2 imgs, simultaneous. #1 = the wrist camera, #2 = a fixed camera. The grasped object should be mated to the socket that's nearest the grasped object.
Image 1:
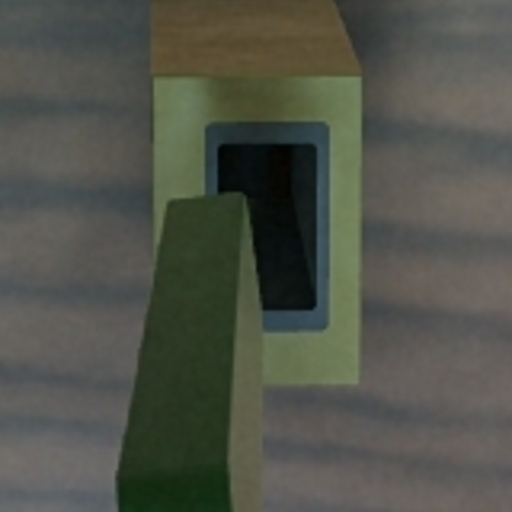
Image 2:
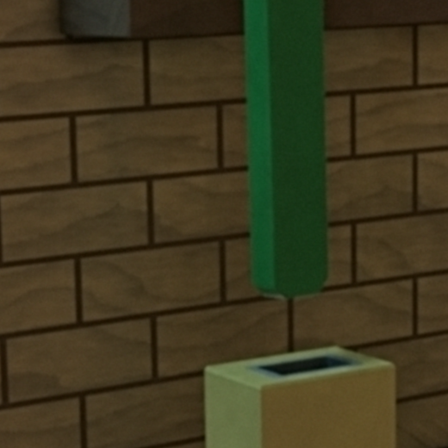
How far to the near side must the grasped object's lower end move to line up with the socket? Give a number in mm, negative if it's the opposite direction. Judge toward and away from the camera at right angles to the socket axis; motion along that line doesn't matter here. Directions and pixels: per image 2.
3.9
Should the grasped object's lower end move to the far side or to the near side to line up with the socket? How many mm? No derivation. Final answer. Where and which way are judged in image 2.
near side, 3.9 mm
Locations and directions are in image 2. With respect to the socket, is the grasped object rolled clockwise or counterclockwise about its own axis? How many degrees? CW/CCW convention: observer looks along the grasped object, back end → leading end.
counterclockwise, 7 degrees
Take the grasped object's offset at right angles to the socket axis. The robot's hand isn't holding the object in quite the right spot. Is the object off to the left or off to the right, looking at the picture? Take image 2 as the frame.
It's off to the left.
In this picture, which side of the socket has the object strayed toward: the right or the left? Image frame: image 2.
It has strayed toward the left.
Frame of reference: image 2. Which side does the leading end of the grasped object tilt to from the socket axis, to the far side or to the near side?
near side
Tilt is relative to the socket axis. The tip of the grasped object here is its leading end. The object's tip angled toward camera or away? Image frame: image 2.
toward
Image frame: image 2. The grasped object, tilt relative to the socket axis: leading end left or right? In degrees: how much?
right, 1 degree
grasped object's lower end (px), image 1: [216, 263]
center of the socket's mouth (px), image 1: [267, 227]
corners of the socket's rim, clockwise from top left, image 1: [217, 143], [317, 142], [316, 310], [217, 311]
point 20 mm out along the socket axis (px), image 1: [280, 304]
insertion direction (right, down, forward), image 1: [0.00, -0.16, 0.99]
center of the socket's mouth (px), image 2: [304, 365]
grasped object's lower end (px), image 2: [290, 295]
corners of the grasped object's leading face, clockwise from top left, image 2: [255, 296], [301, 290], [325, 293], [279, 300]
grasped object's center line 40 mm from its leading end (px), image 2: [284, 49]
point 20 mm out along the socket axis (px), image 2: [303, 244]
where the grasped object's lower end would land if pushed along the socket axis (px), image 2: [291, 360]
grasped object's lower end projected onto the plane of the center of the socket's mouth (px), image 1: [212, 223]
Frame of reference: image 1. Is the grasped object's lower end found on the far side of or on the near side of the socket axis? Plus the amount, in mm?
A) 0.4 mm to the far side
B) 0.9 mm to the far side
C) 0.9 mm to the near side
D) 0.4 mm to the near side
C
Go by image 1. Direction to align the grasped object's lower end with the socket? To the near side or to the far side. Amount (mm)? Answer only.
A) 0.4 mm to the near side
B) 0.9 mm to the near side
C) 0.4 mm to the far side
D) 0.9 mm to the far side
D
